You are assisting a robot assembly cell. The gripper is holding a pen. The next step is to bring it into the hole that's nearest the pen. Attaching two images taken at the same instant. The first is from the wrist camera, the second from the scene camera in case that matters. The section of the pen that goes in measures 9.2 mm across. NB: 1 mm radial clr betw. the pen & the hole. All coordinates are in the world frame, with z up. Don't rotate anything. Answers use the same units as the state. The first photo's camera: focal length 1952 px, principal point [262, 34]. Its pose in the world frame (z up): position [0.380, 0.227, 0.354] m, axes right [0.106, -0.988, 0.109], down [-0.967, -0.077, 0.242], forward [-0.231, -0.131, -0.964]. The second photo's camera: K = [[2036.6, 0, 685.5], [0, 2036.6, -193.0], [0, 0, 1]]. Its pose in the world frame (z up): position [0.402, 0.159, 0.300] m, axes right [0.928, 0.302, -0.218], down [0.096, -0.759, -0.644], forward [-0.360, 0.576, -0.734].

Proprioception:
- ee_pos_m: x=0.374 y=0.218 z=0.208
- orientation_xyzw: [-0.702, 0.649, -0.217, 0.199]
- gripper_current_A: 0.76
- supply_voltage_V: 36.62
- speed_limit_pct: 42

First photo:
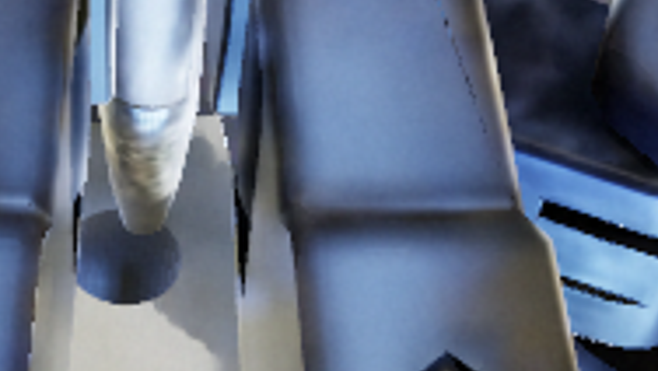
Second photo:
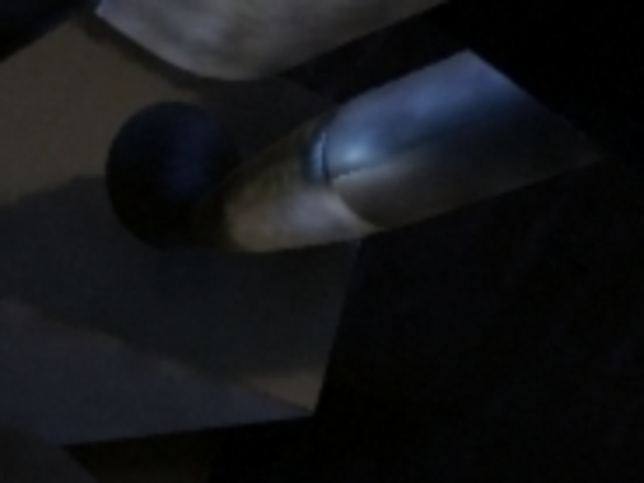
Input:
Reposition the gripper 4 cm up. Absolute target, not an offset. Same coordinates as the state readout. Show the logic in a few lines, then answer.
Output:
Now at x=0.374 y=0.218 z=0.208
Move by x=0.000 y=0.000 z=0.040
x: 0.374 + 0.000 = 0.374
y: 0.218 + 0.000 = 0.218
z: 0.208 + 0.040 = 0.248
=> x=0.374 y=0.218 z=0.248
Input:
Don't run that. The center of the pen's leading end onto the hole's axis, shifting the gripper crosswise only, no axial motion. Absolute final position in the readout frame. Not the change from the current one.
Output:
x=0.372 y=0.220 z=0.211
